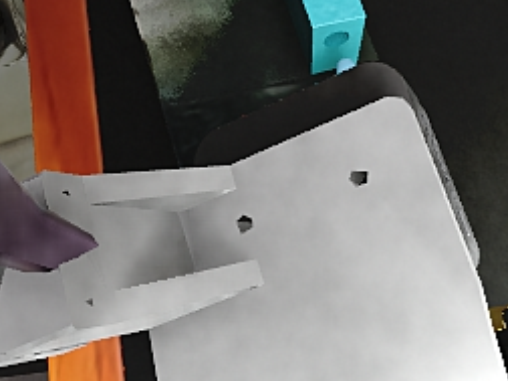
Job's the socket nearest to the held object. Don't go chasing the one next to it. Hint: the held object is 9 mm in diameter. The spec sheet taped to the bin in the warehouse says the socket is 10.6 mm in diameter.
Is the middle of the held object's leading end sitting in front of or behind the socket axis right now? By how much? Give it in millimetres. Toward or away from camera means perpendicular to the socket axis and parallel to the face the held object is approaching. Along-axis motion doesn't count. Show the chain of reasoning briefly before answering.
Leading end at (344, 63), socket at (336, 39)
Gap along the axis ≈ 9.2 mm
Pushed straight in, it lands at (336, 43)
Its miss has a component of 4.0 px away from the viewer
Scale that way ≈ 1.26 px/mm
Offset = 4.0 / 1.26 = 3.2 mm
Final answer: 3.2 mm behind
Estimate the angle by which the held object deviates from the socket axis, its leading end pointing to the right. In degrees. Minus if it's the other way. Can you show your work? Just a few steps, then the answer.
Leading end at (344, 63)
10 mm back along its center line: (352, 85)
If it were straight, that would be at (352, 85)
The difference has a component of 0.0 px to the left
At about 2.54 px/mm, that's 0.0 / 2.54 = 0.0 mm
Its tail end leans asin(0.0 / 10) = 0° that way
Final answer: 0
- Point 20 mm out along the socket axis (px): (352, 83)
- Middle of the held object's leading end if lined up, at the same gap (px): (344, 59)
